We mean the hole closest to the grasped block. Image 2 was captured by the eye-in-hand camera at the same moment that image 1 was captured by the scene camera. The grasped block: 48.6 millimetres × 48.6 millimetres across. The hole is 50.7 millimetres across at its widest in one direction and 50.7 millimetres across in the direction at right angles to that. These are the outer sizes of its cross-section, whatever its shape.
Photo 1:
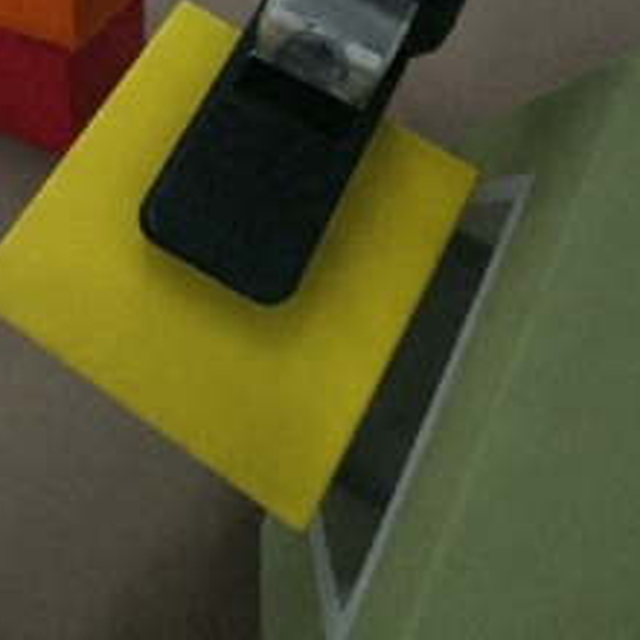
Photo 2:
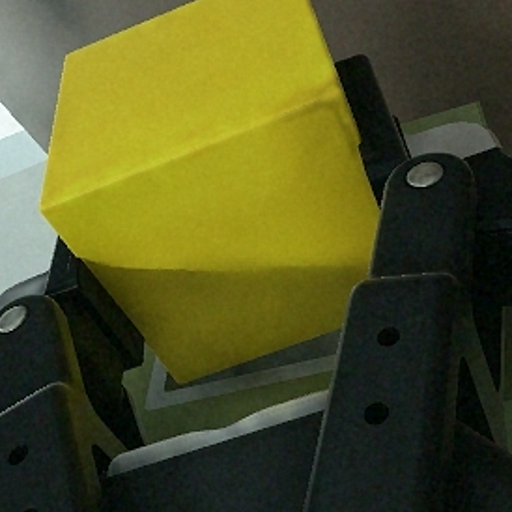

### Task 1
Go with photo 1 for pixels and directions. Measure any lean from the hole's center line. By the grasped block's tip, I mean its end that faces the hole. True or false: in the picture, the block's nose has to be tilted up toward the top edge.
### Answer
True
